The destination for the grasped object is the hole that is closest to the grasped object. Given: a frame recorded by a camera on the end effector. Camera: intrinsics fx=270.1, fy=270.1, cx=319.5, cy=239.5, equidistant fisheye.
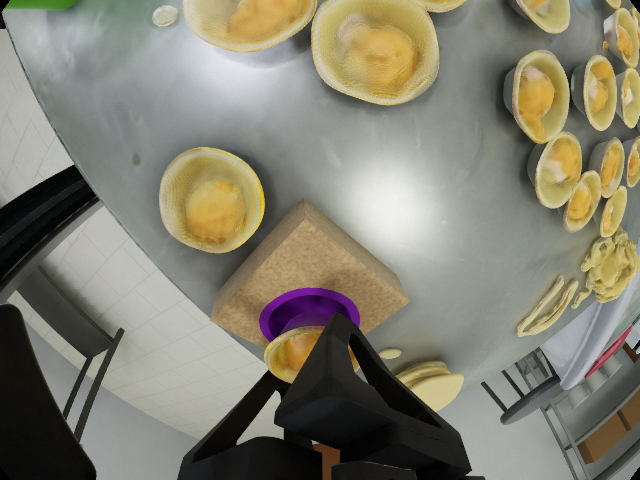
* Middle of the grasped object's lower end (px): (311, 330)
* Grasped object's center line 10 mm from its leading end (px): (313, 343)
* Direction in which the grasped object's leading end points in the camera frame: [-0.09, -0.43, 0.90]
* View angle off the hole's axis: 49°
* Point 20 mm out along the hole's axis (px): (312, 353)
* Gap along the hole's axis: 2.8 mm
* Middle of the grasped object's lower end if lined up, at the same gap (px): (310, 329)
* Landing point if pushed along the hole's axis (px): (311, 327)

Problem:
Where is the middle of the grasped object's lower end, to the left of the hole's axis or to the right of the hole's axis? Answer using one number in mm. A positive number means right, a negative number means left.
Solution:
0.7

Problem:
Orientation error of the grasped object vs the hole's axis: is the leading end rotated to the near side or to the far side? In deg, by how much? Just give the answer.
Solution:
Far side, 5°
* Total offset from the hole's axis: 1.4 mm
